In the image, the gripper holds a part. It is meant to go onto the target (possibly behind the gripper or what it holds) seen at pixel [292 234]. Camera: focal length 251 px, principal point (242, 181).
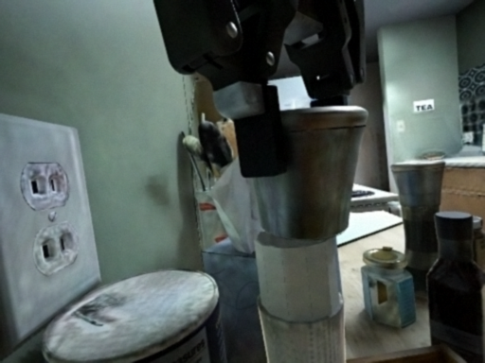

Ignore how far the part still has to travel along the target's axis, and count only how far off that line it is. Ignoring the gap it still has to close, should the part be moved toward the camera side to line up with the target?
Yes

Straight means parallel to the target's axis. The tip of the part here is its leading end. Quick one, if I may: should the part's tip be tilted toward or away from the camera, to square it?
Toward

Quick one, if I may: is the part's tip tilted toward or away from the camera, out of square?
Away

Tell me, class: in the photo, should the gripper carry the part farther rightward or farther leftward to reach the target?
It should carry it farther leftward.

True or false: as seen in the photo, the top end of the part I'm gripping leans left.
False

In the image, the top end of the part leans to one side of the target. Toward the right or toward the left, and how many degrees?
Toward the right, 4°

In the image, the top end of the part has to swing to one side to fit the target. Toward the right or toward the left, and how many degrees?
Toward the left, 4°
